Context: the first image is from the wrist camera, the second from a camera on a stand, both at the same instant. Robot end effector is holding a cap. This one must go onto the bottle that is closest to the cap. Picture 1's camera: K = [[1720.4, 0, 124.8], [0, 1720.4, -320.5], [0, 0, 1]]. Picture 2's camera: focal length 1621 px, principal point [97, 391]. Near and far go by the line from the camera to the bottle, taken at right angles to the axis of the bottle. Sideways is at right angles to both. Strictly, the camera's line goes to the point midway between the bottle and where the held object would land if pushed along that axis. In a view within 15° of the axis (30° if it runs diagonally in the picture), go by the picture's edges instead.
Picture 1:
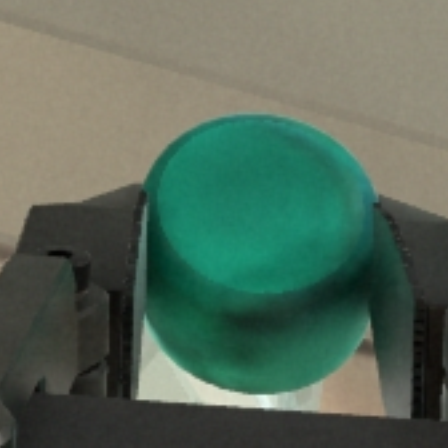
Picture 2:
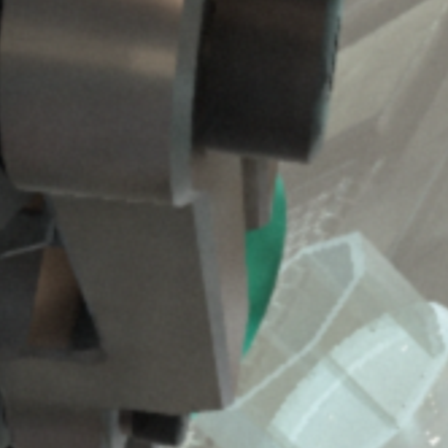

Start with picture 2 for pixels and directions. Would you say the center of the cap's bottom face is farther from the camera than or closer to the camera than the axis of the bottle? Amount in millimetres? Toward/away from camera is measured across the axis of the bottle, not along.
farther, 1.3 mm
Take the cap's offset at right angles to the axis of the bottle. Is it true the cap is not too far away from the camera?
No
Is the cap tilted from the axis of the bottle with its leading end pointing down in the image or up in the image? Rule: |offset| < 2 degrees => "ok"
up
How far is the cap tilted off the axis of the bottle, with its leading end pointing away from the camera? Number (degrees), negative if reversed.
12.4
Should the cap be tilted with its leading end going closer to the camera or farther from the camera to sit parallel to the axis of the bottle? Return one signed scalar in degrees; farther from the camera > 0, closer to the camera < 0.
-12.4
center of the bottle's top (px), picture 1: [242, 341]
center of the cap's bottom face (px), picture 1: [254, 287]
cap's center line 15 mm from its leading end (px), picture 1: [259, 215]
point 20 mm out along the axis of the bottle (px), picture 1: [309, 262]
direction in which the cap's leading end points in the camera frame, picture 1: [0.00, 0.80, 0.60]
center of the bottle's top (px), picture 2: [272, 322]
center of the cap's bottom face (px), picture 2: [194, 292]
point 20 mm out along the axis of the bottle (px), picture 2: [136, 186]
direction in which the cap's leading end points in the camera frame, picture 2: [0.84, 0.32, 0.43]
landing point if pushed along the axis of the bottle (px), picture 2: [246, 342]
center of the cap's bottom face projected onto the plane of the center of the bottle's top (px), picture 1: [229, 316]
